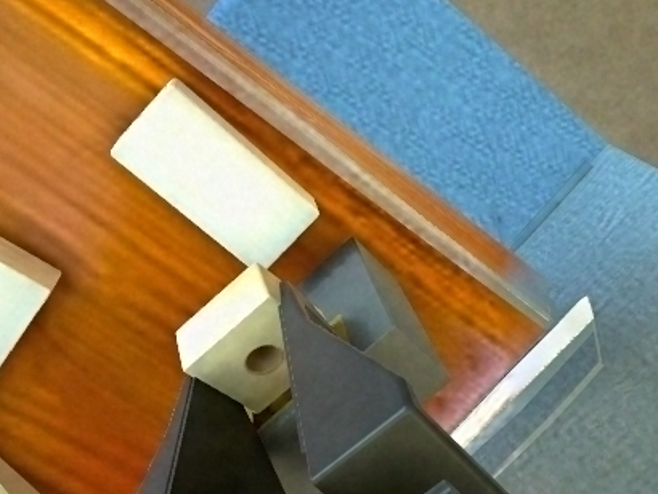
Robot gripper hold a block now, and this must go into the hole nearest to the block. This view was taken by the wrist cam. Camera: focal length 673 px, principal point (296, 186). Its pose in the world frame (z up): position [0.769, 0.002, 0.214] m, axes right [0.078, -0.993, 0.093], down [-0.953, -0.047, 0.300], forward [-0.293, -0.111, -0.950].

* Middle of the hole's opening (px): (293, 377)
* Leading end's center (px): (291, 362)
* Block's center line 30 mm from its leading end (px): (219, 314)
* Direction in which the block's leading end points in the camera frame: [0.62, 0.56, 0.55]
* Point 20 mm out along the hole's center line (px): (244, 334)
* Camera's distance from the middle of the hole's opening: 19.9 cm
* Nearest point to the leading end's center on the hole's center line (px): (285, 369)
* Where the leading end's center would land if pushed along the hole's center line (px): (299, 370)

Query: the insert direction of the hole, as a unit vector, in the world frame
[-0.67, -0.74, 0.00]

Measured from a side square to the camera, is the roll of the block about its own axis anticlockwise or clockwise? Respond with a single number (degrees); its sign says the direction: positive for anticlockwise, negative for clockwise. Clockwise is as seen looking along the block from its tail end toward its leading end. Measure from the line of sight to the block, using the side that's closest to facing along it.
-26

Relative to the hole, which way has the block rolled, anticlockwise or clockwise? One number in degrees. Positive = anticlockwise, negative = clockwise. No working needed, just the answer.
-1

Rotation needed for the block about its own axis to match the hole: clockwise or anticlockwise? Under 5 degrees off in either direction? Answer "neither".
neither

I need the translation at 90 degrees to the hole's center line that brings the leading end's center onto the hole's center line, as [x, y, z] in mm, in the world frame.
[-1.8, 1.6, 0.9]

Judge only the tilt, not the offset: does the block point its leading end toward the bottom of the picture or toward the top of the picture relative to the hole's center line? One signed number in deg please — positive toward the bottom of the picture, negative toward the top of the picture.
-6

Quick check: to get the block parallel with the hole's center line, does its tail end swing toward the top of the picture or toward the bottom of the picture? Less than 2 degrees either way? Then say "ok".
Up

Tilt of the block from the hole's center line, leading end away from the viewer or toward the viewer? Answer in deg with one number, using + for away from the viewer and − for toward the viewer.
16

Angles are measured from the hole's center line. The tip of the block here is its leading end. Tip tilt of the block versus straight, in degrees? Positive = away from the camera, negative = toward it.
+16°
